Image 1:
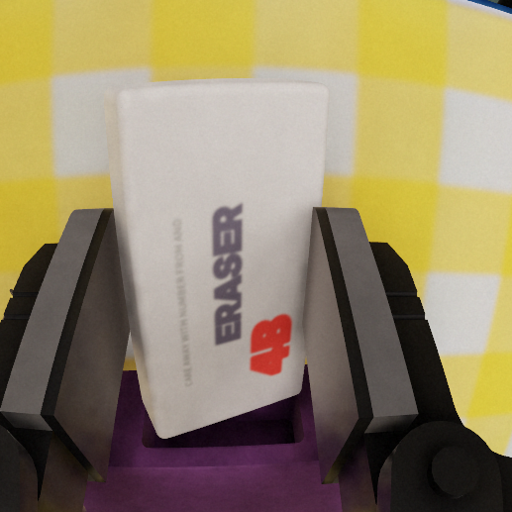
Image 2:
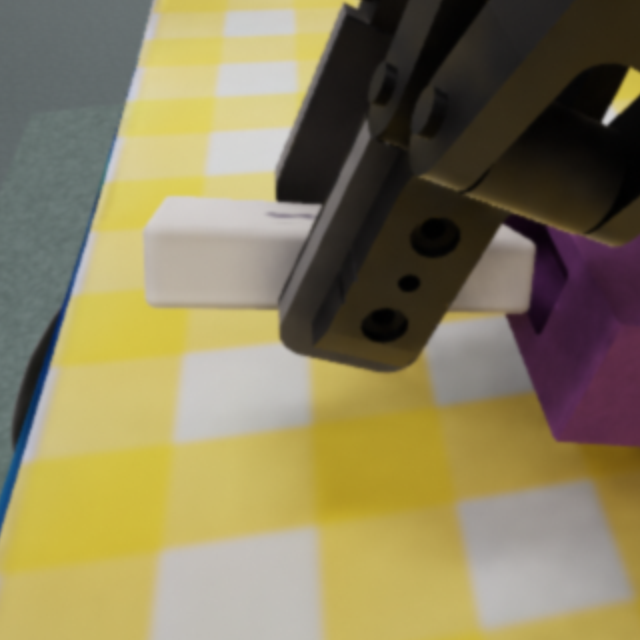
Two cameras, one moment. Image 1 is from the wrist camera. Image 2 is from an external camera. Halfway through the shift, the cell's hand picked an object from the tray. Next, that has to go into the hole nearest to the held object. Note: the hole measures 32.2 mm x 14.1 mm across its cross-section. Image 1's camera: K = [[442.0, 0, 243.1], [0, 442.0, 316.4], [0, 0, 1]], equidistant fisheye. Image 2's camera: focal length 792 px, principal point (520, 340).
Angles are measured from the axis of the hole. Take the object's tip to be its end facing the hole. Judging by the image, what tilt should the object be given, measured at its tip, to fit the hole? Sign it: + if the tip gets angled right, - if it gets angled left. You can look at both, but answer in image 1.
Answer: 2°
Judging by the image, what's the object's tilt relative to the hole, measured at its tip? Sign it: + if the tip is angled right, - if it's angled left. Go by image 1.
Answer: -2°
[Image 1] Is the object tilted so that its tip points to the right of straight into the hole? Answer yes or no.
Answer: no
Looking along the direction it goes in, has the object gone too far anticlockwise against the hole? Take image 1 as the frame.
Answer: Yes
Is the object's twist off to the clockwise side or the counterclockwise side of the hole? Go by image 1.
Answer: counterclockwise
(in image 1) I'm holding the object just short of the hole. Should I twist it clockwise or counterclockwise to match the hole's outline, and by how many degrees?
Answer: Clockwise, 23 degrees.
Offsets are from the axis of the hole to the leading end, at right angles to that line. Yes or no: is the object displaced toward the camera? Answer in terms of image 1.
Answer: No
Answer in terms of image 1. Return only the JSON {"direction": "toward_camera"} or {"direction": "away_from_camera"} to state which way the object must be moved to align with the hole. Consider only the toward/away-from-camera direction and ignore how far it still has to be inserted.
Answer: {"direction": "toward_camera"}
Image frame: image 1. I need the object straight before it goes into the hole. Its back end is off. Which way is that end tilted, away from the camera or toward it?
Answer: Away from the camera.
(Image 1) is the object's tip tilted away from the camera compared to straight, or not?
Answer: no
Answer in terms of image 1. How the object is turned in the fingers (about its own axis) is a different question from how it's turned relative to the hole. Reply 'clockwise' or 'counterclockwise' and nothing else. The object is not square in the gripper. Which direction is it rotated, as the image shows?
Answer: counterclockwise
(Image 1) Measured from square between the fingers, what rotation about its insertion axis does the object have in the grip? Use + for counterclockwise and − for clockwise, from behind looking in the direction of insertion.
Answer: 25°
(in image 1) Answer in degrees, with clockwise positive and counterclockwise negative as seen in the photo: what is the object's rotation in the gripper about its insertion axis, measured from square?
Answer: -25°
